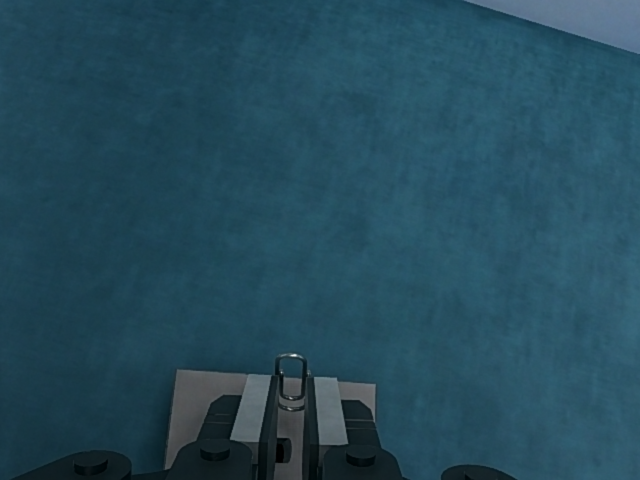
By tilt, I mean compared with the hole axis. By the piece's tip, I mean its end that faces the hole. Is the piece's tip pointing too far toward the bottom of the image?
Yes
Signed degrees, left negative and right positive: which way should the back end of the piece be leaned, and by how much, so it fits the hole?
+6°
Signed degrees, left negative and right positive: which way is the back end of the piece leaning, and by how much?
-6°
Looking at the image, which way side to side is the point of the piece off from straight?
Right
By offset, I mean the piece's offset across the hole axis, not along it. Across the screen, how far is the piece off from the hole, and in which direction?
6 mm to the right
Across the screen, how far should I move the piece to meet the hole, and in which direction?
6 mm to the left
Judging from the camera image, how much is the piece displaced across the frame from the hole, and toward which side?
6 mm toward the right
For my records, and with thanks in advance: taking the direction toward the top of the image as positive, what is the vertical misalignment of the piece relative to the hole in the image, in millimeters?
+9 mm
